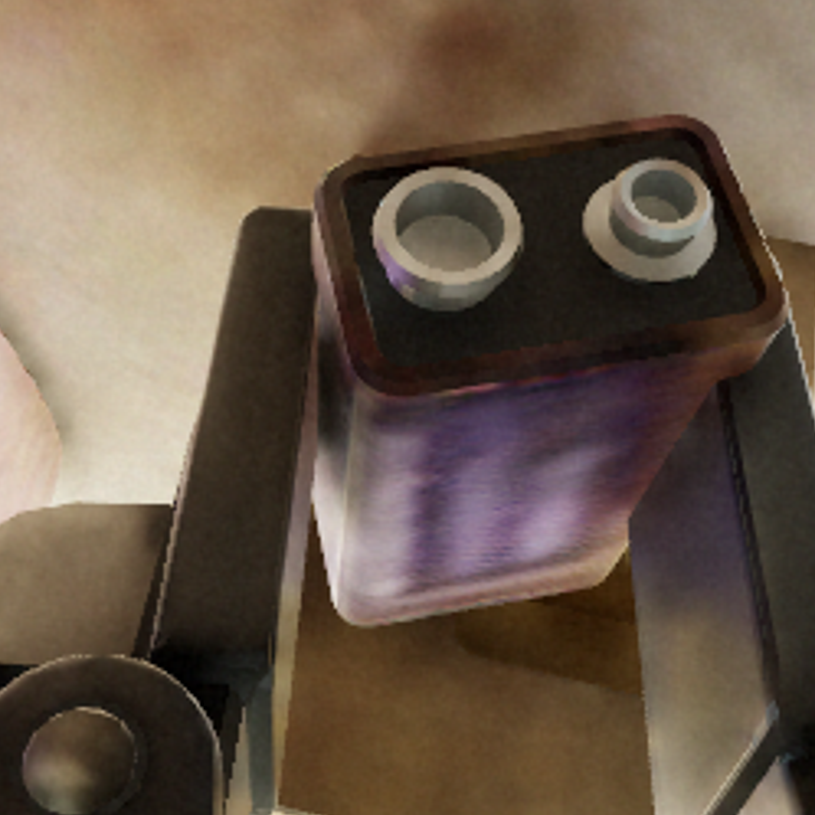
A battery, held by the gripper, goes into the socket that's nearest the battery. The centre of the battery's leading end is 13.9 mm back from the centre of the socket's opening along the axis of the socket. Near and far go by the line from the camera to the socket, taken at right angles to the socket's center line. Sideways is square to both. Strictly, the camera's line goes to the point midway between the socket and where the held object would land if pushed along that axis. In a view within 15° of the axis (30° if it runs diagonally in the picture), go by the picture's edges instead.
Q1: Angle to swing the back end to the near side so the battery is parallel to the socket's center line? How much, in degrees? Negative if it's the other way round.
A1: -0.6
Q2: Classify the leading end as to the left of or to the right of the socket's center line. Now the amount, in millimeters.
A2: 15 mm left
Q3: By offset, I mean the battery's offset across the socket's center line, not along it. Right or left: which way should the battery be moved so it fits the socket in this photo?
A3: right
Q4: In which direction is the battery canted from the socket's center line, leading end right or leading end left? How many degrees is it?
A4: 0.4 degrees left
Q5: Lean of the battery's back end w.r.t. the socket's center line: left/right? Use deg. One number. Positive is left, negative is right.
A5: -0.4
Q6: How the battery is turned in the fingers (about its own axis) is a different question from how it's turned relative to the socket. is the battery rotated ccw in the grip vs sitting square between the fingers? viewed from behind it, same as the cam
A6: yes
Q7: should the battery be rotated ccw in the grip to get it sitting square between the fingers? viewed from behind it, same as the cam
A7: no
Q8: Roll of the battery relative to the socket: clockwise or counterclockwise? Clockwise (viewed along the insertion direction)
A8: Counterclockwise
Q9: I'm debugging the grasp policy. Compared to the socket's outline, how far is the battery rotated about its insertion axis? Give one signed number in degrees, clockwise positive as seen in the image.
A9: -24.5°
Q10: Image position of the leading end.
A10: [458, 524]
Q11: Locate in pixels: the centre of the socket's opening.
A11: [593, 598]
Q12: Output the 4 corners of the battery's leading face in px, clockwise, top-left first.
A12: [305, 467], [566, 423], [617, 584], [339, 634]
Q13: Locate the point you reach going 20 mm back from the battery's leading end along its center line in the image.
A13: [488, 429]
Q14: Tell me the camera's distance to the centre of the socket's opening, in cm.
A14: 12.4 cm
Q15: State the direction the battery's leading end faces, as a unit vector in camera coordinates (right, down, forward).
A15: [-0.01, 0.45, 0.89]
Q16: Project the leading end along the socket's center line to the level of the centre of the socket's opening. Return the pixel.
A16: [442, 575]
